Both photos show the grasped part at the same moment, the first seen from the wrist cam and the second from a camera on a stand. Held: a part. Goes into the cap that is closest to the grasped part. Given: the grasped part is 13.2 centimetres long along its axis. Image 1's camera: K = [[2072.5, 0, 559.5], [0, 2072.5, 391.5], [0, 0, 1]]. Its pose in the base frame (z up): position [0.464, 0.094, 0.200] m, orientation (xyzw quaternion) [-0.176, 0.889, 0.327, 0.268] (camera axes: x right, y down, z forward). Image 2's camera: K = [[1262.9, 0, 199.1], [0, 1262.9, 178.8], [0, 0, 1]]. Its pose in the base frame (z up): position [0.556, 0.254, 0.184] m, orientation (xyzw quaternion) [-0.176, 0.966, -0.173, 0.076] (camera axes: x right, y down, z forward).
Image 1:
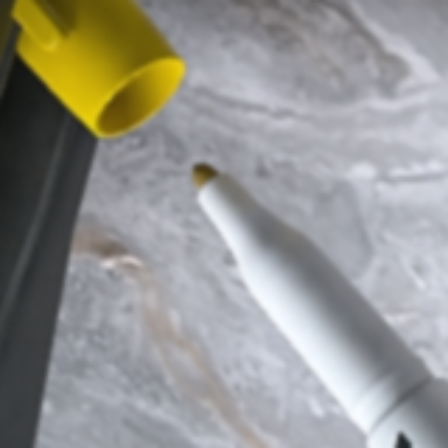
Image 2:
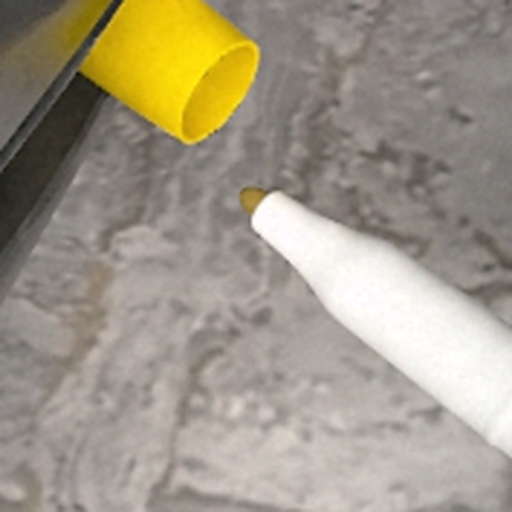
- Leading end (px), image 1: [195, 165]
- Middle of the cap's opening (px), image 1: [140, 97]
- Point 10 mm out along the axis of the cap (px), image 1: [206, 173]
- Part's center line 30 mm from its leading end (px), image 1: [390, 393]
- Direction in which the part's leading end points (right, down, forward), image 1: [-0.65, -0.74, 0.17]
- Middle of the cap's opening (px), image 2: [220, 93]
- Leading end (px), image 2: [241, 191]
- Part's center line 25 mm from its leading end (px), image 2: [474, 362]
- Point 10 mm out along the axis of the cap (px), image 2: [306, 156]
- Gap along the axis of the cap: 6 mm
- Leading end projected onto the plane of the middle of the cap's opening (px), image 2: [187, 150]
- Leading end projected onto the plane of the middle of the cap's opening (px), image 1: [154, 118]
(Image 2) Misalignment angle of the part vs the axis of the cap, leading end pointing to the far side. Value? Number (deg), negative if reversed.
0.9
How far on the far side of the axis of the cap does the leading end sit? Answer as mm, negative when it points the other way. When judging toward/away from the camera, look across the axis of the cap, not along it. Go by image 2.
2
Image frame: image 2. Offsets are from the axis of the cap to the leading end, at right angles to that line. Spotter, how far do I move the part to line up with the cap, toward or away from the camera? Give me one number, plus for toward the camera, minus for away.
+2 mm
